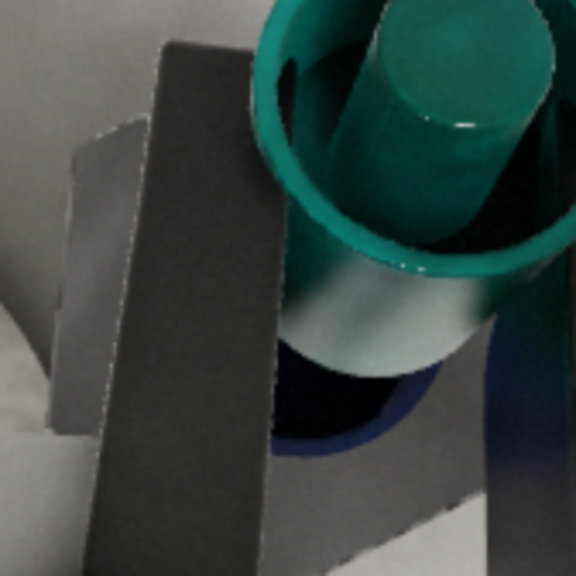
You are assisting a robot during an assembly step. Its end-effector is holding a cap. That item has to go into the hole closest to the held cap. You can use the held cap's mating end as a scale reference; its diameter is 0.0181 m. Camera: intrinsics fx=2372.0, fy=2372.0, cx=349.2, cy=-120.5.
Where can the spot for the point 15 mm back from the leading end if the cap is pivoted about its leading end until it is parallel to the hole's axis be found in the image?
[393, 212]
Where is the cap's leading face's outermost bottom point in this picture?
[374, 380]
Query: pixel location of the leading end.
[368, 250]
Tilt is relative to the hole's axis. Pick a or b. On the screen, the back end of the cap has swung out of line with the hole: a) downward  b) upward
b
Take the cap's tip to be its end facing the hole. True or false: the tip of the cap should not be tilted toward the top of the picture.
False
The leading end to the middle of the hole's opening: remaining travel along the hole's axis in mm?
Unclear when looking along the axis: about 20 to 38 mm. A side view would settle it.
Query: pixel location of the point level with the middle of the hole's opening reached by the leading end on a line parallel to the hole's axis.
[329, 309]
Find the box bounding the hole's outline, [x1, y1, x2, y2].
[169, 171, 435, 439]
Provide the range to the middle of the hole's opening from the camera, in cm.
17.0 cm
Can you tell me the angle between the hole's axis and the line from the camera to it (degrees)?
7
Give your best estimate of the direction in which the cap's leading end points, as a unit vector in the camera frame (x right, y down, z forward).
[-0.16, 0.48, 0.86]
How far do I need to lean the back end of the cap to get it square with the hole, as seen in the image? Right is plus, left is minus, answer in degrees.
-5°
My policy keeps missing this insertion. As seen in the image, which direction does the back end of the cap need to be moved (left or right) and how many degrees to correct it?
Left, 5 degrees
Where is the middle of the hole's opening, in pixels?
[303, 303]
